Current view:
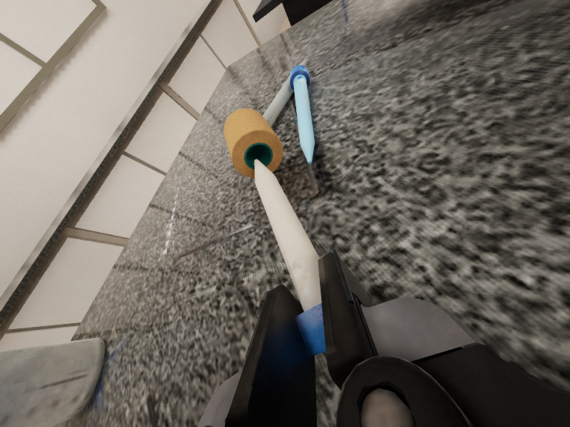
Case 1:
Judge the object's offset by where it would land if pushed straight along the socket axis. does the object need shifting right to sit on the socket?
yes
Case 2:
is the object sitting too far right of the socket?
no
